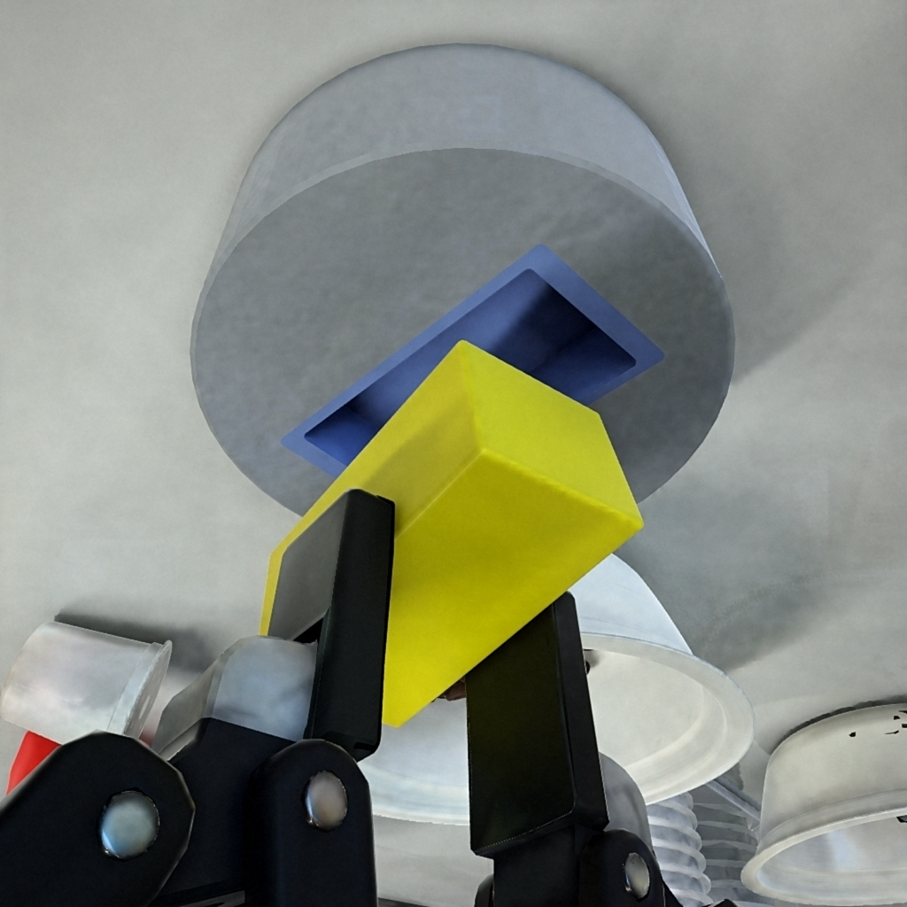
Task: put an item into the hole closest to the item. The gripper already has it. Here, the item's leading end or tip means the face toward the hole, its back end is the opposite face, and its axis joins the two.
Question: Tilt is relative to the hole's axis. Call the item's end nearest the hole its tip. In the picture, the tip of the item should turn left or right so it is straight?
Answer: right
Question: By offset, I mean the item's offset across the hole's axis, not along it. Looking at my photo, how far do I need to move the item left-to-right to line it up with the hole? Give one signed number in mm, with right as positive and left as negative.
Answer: +7.2 mm
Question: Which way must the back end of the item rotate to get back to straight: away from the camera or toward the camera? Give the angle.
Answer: Away from the camera, 7°
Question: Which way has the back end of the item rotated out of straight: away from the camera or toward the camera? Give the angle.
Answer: Toward the camera, 7°
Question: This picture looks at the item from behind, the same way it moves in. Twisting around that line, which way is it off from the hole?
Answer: Counterclockwise.
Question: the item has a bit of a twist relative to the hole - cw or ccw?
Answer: ccw
